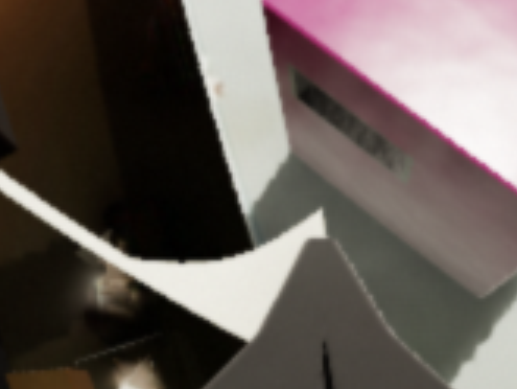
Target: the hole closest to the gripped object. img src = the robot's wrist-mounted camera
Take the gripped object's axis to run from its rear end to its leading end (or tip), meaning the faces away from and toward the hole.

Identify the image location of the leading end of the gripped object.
(322, 214)

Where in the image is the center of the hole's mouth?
(348, 124)

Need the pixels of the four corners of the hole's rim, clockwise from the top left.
(292, 67), (407, 155), (401, 178), (297, 97)

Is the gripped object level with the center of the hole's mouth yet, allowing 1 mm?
No

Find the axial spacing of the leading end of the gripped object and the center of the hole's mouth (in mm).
15.4 mm

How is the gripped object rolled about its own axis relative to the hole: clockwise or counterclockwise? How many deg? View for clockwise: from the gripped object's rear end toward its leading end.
Clockwise, 3°

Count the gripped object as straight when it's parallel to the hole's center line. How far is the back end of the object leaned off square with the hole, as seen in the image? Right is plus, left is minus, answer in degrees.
13°

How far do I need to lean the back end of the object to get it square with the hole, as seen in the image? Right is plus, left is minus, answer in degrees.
-13°
